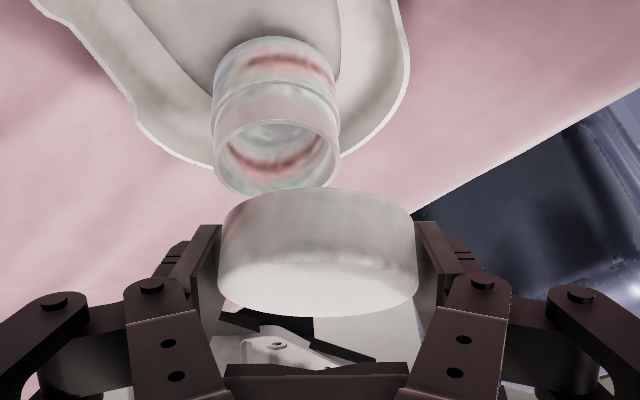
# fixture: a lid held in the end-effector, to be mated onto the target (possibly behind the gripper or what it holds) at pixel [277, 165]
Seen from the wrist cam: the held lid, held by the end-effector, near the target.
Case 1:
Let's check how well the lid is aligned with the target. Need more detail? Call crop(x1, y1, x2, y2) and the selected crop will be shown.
crop(110, 0, 460, 350)
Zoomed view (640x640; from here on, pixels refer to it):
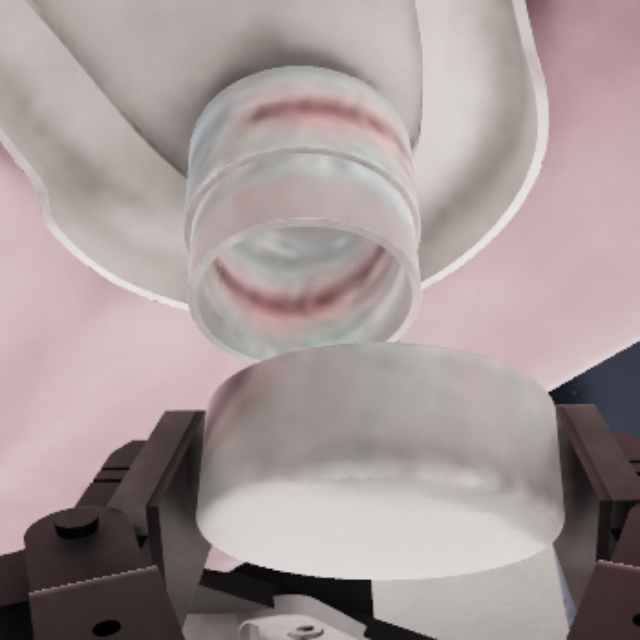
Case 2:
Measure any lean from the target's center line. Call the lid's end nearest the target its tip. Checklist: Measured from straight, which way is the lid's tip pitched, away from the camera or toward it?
The tip is pitched 10° toward the camera.
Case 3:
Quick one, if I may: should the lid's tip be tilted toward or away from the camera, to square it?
Away
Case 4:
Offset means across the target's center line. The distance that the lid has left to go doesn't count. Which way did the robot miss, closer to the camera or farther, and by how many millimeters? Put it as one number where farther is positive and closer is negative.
-12.9 mm
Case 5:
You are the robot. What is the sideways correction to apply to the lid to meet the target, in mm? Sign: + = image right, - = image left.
-11.9 mm
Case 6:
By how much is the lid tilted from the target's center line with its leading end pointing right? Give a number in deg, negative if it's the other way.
+4
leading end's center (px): (380, 421)
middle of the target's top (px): (305, 303)
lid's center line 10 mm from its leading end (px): (380, 480)
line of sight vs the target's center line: 50 degrees
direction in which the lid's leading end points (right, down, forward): [0.00, -0.89, 0.45]
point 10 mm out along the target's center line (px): (307, 344)
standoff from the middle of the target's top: 36.7 mm
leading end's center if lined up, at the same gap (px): (311, 466)
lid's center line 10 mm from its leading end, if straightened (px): (385, 476)
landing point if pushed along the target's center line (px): (366, 254)
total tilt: 10 degrees
